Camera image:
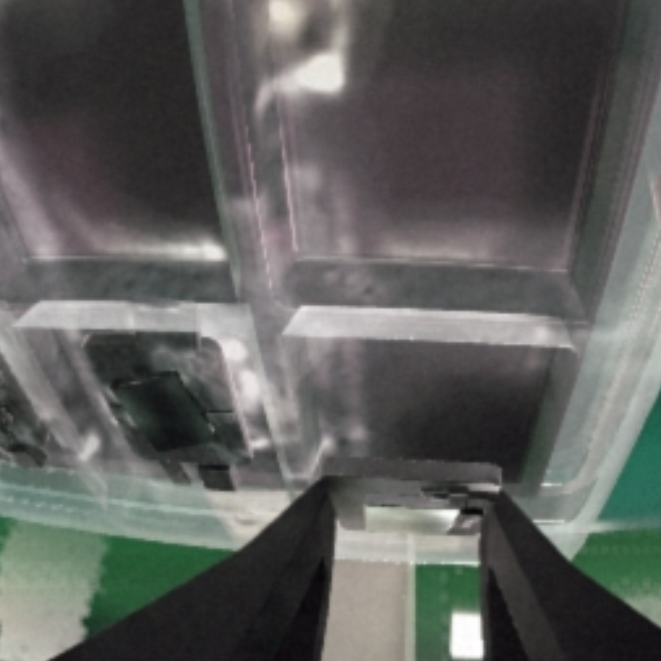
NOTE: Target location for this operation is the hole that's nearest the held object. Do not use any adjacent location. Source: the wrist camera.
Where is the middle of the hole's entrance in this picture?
[425, 463]

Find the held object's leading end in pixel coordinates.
[410, 494]

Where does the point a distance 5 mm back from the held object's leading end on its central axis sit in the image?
[409, 520]

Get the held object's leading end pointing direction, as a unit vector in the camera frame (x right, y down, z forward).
[0.03, -0.88, 0.48]

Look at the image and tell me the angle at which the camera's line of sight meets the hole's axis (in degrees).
56.0

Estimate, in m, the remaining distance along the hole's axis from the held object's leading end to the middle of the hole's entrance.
0.006 m

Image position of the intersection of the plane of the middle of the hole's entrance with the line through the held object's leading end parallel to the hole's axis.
[411, 468]

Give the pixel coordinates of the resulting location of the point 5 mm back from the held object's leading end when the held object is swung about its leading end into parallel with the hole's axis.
[409, 517]

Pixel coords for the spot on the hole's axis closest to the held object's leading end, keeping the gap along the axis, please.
[424, 489]

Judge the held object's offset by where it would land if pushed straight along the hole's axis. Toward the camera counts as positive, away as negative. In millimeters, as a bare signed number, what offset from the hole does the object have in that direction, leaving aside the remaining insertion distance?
-2

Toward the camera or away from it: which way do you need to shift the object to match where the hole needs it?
Toward

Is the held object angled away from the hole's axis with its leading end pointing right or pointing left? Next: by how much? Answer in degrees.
0.7 degrees right

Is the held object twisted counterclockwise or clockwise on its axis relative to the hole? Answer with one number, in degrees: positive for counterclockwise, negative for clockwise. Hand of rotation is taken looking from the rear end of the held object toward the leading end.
0.2

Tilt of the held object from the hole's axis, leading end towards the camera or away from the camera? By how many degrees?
14.5 degrees towards

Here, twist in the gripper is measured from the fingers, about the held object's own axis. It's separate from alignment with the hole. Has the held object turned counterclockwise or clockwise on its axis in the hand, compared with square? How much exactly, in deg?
0.9 degrees counterclockwise
